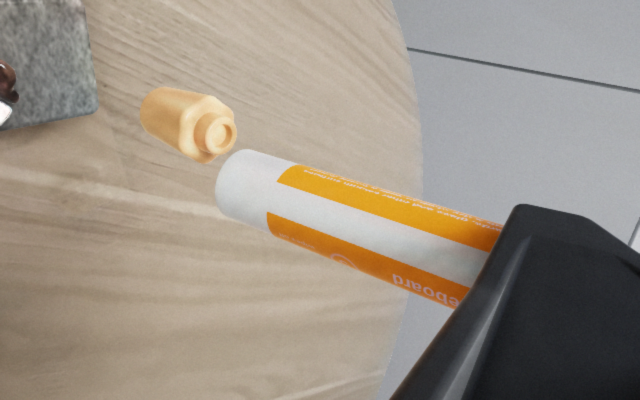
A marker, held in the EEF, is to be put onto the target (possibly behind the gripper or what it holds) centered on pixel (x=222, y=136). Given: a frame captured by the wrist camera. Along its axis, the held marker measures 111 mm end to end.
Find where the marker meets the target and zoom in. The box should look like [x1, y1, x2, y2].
[90, 50, 370, 330]
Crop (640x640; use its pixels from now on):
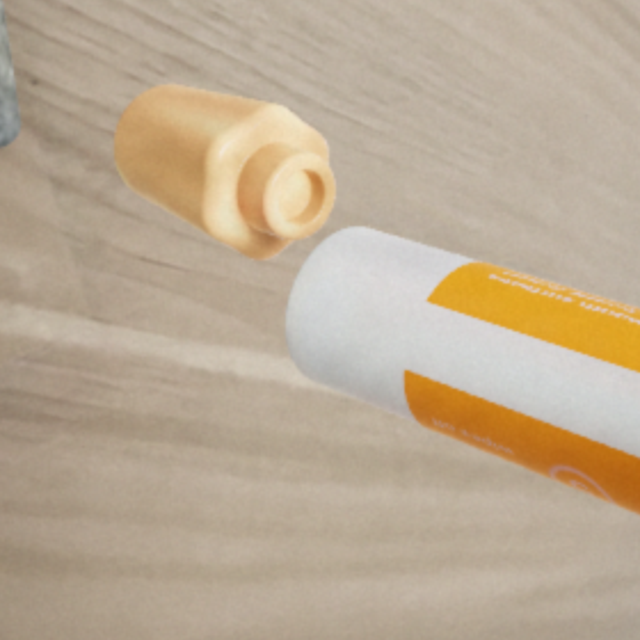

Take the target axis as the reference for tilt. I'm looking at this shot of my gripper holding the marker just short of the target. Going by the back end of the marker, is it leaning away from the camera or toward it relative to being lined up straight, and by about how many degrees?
Away from the camera, 4°

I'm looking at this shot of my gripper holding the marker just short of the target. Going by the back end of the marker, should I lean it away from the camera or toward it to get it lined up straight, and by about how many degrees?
Toward the camera, 4°

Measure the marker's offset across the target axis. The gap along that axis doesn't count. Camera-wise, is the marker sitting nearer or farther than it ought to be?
nearer

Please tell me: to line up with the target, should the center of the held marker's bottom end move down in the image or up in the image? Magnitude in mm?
Up, 9.3 mm

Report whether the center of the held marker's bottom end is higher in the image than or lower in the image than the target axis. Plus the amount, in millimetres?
Lower, 9.3 mm
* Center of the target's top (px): [303, 198]
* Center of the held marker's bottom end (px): [343, 305]
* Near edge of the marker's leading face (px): [290, 284]
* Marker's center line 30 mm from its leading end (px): [574, 387]
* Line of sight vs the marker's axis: 49°
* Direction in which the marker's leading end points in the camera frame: [-0.81, -0.27, 0.52]
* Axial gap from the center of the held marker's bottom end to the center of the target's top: 17.1 mm
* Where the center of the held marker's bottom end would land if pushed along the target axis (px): [247, 260]
